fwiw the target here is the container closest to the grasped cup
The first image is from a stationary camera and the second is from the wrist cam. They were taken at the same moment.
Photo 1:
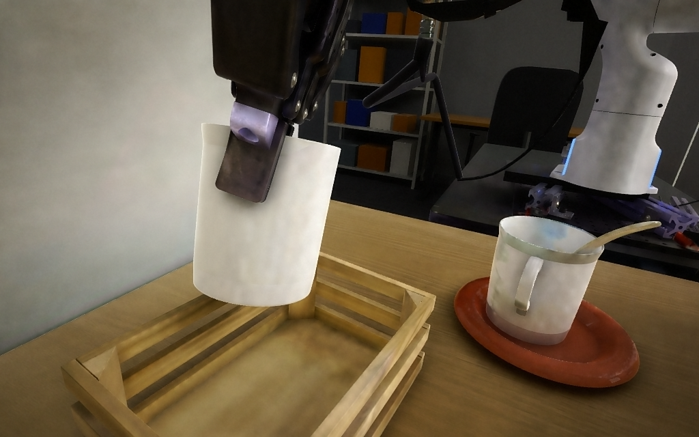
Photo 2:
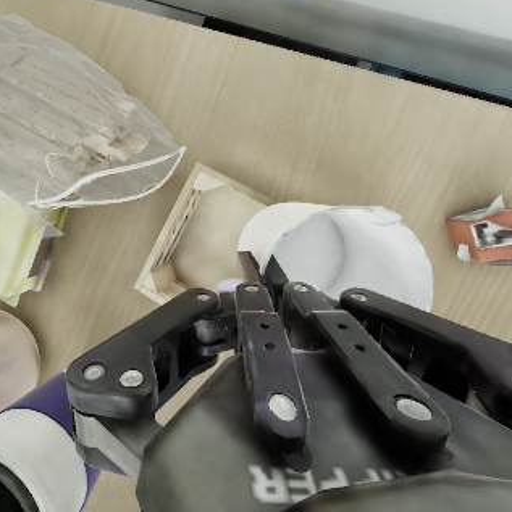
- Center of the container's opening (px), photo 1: (286, 323)
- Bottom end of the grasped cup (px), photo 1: (254, 283)
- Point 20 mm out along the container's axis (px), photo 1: (287, 291)
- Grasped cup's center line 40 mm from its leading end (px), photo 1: (263, 214)
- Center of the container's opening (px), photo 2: (257, 280)
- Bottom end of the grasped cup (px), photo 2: (286, 250)
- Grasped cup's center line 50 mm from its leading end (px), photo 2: (315, 271)
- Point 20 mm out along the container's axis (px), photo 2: (257, 286)
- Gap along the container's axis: 10.9 mm
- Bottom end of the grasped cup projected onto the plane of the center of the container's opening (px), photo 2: (285, 248)
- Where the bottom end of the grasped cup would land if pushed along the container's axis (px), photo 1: (254, 299)

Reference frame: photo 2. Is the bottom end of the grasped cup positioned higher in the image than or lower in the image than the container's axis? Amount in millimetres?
Higher, 23.3 mm

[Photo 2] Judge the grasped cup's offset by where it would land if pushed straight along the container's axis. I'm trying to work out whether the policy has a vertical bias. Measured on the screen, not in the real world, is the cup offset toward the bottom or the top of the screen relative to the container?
Top

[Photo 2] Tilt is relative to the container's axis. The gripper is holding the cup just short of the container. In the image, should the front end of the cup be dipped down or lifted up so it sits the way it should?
down

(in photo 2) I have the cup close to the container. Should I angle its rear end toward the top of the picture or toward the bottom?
Top

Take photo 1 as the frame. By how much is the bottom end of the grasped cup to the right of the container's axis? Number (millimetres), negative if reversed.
-17.3

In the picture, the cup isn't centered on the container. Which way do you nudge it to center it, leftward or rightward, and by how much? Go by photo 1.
Rightward, 17.3 mm
